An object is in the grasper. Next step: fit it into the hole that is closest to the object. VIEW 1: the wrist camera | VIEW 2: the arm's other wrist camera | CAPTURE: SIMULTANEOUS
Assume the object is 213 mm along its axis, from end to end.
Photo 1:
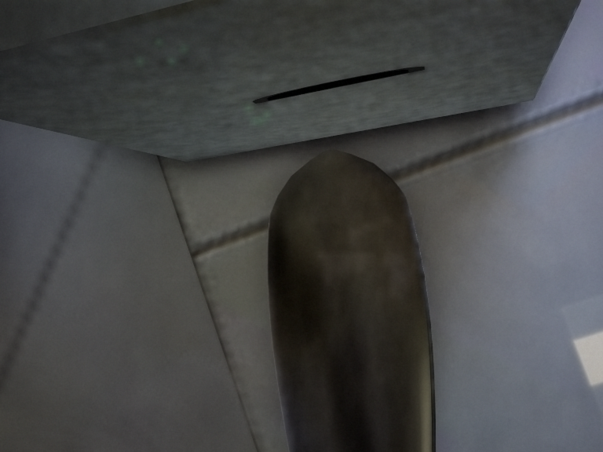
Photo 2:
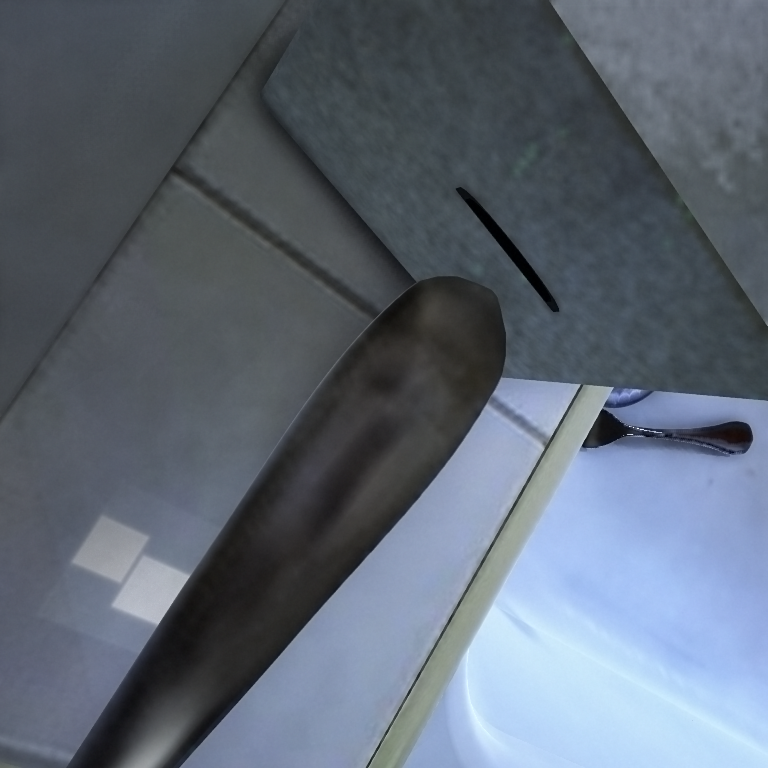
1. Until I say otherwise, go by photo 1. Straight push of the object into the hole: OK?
Not yet. Swing the object's tail end 8° away from the viewer, pivoting on its leading end. Shift the object 2.0 mm to the right and 7.0 mm away from the viewer. Then guide it straight in.
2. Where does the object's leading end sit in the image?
[328, 151]
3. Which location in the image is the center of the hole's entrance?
[334, 84]
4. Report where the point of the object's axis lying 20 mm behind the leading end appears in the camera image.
[344, 298]
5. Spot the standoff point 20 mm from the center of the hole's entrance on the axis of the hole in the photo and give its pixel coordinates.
[351, 217]
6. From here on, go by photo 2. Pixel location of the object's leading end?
[490, 293]
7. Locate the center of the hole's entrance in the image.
[512, 251]
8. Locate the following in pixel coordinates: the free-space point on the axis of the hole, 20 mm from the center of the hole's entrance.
[431, 339]
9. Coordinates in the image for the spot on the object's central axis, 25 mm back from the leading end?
[389, 421]
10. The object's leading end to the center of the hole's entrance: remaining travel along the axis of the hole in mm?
11.0 mm
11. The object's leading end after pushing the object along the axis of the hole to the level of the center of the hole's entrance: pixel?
[536, 242]
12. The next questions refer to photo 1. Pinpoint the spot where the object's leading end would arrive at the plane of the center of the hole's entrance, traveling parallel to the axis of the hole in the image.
[318, 72]
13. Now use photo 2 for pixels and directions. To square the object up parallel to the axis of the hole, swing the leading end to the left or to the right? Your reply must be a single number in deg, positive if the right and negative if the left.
3
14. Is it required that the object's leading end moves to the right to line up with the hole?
No
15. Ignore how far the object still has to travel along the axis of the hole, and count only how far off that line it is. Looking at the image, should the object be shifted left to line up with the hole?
Yes
